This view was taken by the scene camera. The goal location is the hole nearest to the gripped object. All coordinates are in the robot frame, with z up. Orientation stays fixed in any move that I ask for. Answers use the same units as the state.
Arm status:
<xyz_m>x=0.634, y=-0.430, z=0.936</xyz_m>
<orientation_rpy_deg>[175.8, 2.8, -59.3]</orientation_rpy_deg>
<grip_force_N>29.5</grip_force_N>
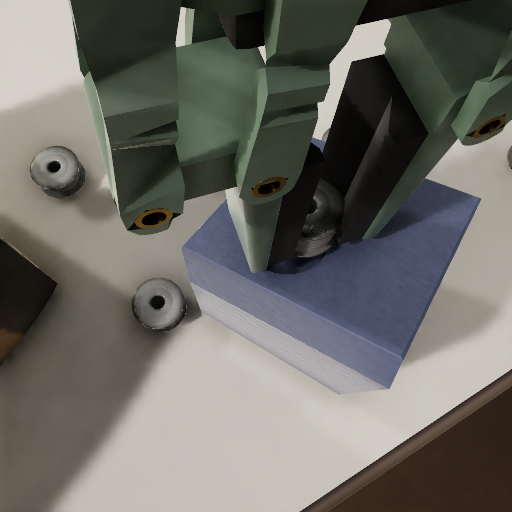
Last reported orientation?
[175.8, 2.8, -59.3]
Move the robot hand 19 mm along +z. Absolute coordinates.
x=0.634, y=-0.430, z=0.955
